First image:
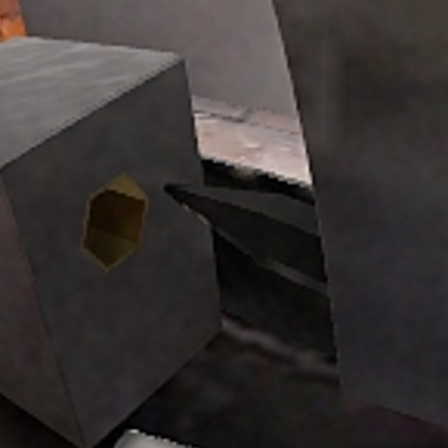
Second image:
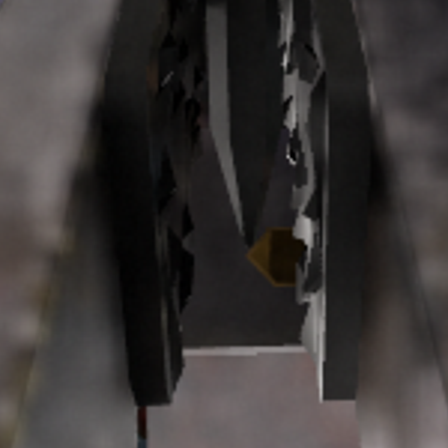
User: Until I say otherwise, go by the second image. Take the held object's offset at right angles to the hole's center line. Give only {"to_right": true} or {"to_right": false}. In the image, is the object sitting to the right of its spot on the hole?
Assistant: {"to_right": false}
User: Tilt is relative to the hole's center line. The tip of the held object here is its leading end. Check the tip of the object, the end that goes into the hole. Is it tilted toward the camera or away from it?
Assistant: Toward the camera
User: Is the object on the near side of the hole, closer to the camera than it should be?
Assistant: Yes
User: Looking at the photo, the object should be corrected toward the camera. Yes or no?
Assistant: No
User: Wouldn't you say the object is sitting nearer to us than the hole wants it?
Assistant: Yes
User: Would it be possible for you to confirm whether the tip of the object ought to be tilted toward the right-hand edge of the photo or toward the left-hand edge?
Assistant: It ought to be tilted toward the left-hand edge.
